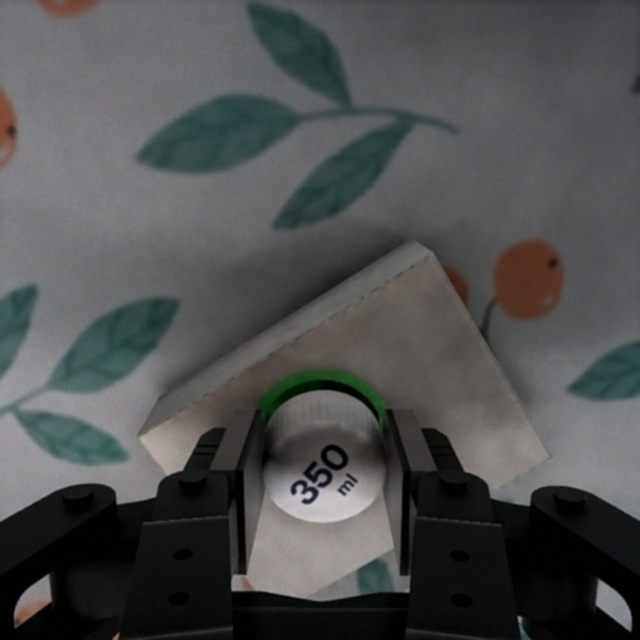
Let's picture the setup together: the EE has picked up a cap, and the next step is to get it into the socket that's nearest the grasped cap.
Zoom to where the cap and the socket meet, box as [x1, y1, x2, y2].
[170, 310, 440, 580]
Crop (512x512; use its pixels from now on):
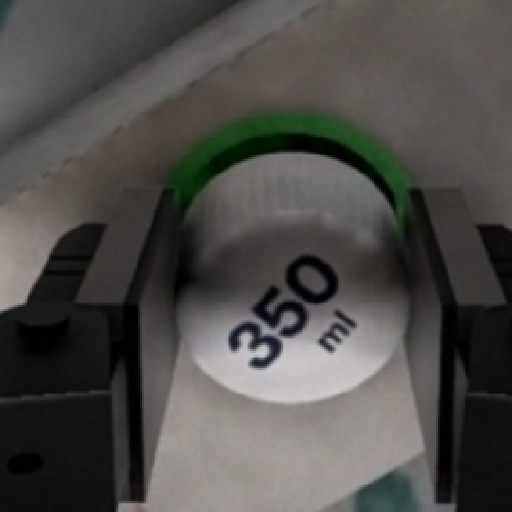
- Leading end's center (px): [288, 246]
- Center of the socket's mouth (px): [287, 244]
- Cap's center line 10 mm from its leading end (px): [292, 292]
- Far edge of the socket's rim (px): [297, 350]
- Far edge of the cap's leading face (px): [297, 334]
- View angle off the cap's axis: 35°
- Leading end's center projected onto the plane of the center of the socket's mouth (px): [287, 231]

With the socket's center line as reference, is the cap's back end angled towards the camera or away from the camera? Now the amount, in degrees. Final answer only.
Away, 11°

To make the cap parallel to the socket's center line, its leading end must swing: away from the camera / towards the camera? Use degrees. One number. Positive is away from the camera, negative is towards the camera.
11

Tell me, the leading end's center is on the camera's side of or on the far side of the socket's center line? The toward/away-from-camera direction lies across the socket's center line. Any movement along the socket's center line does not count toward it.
Camera's side
